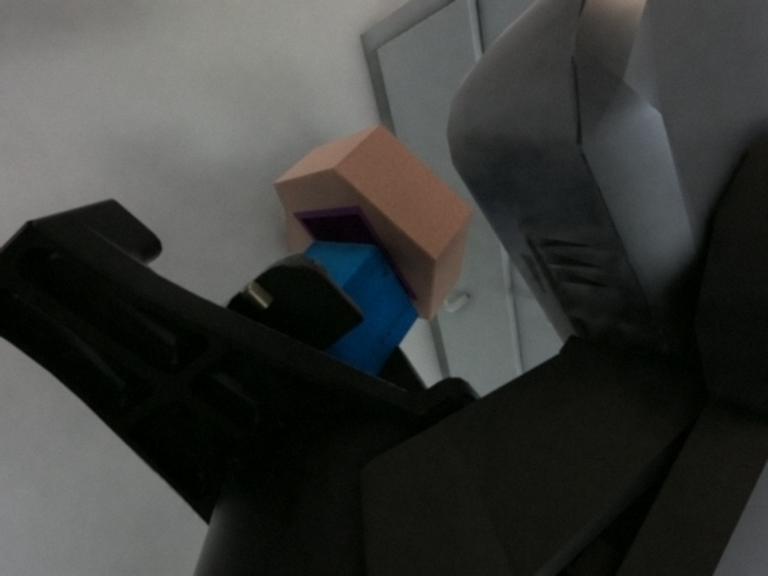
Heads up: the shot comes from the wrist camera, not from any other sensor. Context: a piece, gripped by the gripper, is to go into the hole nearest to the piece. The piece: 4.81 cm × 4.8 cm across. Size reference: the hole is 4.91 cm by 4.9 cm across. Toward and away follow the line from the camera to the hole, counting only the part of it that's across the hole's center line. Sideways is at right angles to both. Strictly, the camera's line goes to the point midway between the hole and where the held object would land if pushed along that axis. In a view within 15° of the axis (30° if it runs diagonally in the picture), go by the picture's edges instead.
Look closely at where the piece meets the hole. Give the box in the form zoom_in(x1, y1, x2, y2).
zoom_in(270, 170, 500, 400)
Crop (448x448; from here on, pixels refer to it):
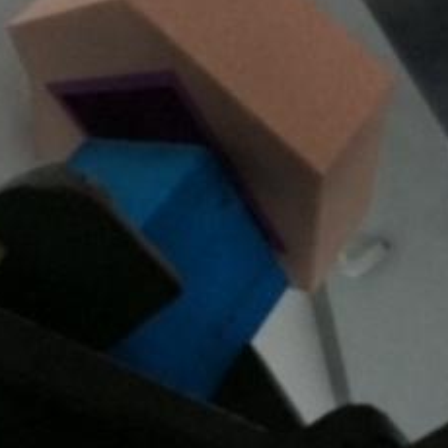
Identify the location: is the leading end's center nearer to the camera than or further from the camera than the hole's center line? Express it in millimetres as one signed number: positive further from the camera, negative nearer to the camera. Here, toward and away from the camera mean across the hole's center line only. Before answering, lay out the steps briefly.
Leading end at [188, 208], hole at [163, 166]
Gap along the axis ≈ 3.1 mm
Pushed straight in, it lands at [194, 200]
Its miss has a component of 5.1 px further from the camera
Scale that way ≈ 1.6 px/mm
Offset = 5.1 / 1.6 = 3.2 mm
Answer: 3.2
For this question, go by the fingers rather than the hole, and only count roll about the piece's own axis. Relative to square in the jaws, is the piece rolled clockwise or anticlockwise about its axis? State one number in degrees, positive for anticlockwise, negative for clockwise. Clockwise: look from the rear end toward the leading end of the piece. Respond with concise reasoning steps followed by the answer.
Across its leading end, its midline runs from [140, 139] to [228, 267]
Square in the fingers, that would run from [127, 140] to [241, 269]
So it's rolled about 14° clockwise
Answer: -14
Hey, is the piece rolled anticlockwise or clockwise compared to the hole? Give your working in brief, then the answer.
Across its leading end, its midline runs from [140, 139] to [228, 267]
Matched to the hole, that would run from [137, 139] to [231, 267]
So it's rolled about 3° clockwise
Answer: clockwise
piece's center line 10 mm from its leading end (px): [165, 236]
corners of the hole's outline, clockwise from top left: [58, 94], [172, 85], [272, 241], [156, 221]
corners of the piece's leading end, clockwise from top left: [85, 136], [208, 144], [293, 283], [173, 253]
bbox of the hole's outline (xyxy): [58, 85, 272, 241]
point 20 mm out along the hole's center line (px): [114, 221]
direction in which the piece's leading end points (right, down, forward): [0.55, -0.72, 0.41]
